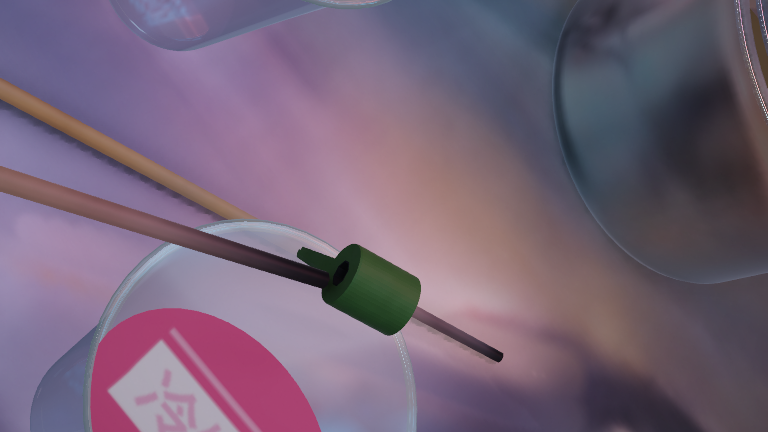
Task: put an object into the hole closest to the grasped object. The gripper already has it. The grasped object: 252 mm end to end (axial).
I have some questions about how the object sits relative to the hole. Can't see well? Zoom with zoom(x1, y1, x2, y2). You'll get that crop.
zoom(210, 180, 370, 340)
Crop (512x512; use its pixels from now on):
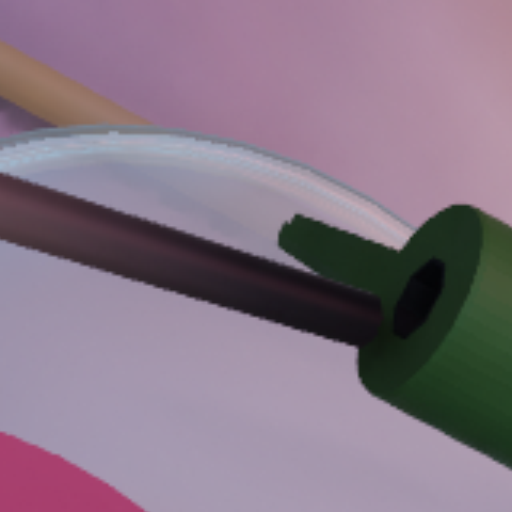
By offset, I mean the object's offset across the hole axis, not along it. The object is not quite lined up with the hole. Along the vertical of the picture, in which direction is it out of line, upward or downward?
Downward
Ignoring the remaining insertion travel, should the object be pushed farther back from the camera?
No.
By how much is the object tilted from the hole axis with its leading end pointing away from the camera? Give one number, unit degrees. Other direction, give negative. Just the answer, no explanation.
+12
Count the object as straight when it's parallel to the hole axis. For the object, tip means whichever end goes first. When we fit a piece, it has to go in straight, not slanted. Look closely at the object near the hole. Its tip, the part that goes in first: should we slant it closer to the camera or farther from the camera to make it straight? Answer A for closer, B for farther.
A
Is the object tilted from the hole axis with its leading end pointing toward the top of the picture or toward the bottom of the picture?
up
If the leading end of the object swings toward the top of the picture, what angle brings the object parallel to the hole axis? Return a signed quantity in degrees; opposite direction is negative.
-9
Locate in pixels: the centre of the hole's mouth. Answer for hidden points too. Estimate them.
(418, 298)
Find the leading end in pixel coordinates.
(365, 320)
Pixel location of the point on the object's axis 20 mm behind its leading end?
(161, 256)
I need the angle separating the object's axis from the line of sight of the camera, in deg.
56
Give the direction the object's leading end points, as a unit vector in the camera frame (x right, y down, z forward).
[0.76, 0.28, 0.58]
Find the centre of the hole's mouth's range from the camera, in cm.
33.2 cm
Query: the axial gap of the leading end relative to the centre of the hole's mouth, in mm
1.8
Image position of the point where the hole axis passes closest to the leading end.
(400, 287)
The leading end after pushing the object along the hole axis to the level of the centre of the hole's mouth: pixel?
(383, 330)
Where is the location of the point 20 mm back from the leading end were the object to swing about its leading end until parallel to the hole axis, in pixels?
(159, 209)
